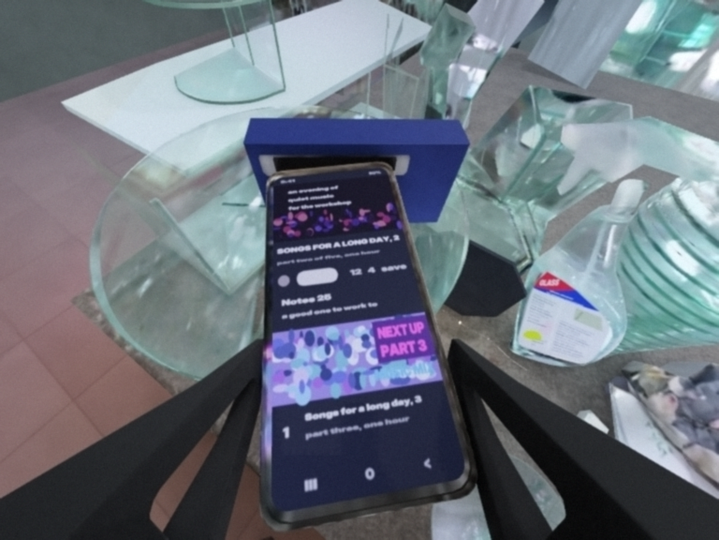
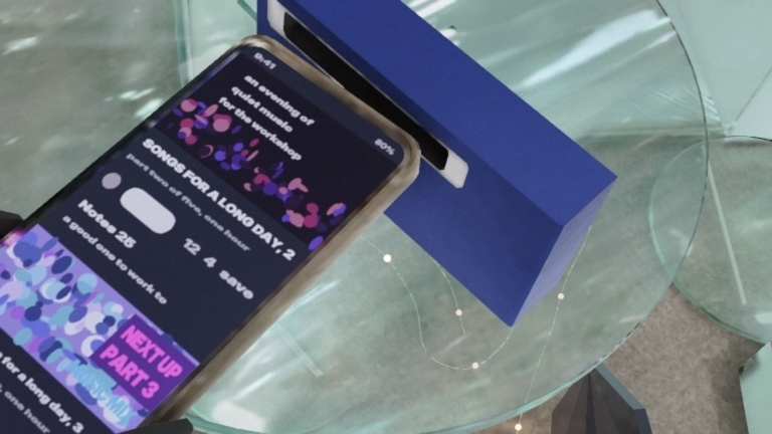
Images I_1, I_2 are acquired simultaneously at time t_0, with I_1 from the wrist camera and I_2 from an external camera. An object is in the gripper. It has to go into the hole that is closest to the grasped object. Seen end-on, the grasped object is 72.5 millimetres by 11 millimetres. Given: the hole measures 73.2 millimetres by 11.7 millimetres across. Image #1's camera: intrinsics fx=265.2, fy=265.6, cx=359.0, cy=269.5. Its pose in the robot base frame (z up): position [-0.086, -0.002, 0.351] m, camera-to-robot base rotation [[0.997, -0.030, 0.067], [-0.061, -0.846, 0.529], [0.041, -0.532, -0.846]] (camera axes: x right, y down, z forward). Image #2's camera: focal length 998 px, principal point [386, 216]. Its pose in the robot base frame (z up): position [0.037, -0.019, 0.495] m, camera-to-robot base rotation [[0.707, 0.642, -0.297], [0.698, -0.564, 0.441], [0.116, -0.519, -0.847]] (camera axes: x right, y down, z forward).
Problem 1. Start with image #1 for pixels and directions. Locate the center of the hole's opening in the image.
[336, 165]

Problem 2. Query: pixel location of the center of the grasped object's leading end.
[330, 172]

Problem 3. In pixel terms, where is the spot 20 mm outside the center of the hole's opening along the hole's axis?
[336, 188]

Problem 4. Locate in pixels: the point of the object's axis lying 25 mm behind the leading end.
[334, 205]

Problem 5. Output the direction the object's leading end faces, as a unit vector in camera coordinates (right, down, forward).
[-0.14, -0.88, 0.45]

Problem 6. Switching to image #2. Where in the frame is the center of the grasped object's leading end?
[341, 94]

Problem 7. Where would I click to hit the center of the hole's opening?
[362, 90]

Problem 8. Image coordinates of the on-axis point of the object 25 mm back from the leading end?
[286, 144]

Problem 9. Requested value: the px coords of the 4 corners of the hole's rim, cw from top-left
[284, 10], [449, 151], [443, 173], [283, 34]

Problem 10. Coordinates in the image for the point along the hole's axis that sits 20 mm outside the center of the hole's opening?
[316, 123]

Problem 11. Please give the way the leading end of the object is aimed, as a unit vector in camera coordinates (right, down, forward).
[0.64, -0.66, 0.40]

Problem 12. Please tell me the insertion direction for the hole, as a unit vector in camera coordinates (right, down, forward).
[0.70, -0.56, 0.44]

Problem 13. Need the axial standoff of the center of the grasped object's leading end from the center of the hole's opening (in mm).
6.0

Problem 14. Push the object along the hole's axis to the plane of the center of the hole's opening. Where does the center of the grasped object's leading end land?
[354, 84]

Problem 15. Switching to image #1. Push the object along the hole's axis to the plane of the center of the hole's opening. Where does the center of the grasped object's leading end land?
[330, 166]

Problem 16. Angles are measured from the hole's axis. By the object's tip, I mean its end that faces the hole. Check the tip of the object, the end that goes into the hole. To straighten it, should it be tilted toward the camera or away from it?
Away from it

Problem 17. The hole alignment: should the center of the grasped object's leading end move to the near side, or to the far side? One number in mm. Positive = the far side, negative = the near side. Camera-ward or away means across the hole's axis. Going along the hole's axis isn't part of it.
-0.6

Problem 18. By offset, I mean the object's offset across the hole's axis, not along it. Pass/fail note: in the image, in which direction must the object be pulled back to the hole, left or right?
Right

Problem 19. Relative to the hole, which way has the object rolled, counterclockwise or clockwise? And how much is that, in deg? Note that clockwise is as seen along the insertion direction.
2° counterclockwise

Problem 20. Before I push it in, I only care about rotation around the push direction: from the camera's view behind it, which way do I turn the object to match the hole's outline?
Clockwise

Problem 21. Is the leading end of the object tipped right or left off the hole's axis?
Left

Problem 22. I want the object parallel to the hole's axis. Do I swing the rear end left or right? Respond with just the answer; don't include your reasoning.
Left

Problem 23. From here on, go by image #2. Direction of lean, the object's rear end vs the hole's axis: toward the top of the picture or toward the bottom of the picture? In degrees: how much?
6° down
